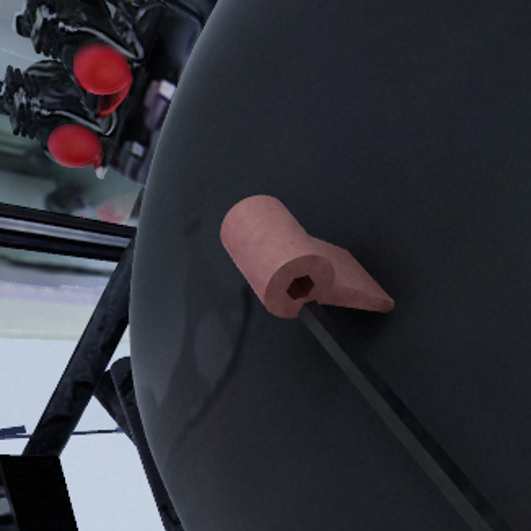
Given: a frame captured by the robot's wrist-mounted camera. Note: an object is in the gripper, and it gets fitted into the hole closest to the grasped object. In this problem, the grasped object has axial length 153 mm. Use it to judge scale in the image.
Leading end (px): (308, 310)
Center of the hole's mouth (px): (300, 287)
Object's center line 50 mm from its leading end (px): (457, 489)
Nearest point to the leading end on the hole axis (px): (310, 300)
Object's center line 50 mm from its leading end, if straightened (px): (447, 496)
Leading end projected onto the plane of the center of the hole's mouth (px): (299, 298)

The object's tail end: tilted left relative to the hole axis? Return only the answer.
No

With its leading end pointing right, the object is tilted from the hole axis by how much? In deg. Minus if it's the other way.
-2

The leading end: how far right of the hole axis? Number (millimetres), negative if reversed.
-1.5

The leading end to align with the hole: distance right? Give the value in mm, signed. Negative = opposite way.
1.5

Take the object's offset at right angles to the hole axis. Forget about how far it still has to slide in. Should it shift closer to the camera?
Yes

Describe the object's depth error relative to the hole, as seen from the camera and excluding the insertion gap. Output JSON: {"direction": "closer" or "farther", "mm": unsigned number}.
{"direction": "farther", "mm": 2.4}
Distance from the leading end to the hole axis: 2.8 mm
